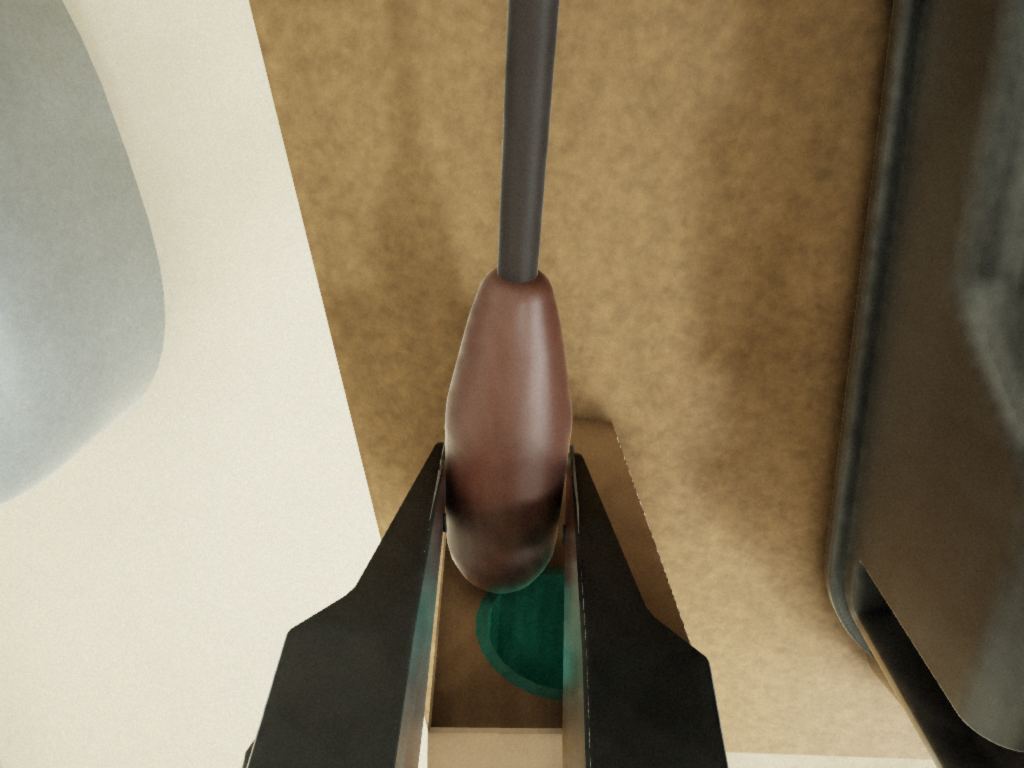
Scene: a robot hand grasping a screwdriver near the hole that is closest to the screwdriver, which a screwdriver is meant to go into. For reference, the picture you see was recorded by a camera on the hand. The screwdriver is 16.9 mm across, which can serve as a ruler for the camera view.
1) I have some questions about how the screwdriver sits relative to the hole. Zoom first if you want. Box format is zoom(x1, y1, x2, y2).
zoom(200, 120, 830, 750)
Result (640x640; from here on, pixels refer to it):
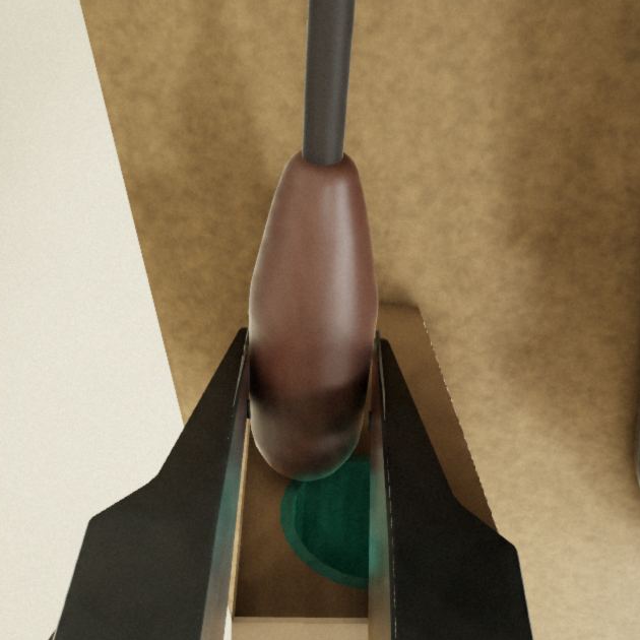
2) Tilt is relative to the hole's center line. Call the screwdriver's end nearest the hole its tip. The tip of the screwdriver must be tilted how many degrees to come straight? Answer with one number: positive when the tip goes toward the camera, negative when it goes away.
+10°
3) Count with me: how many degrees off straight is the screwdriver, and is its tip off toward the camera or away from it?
10 degrees, away from the camera.
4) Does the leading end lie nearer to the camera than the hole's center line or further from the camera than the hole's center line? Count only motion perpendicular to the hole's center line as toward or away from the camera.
Further
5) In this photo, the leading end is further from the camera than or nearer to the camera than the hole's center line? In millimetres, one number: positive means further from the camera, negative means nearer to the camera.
9.1
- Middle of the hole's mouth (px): (365, 514)
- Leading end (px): (304, 451)
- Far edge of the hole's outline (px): (368, 461)
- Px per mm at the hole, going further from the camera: 5.3
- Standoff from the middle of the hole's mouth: 2.2 mm
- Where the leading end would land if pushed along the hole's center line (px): (303, 462)
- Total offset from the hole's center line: 13.8 mm
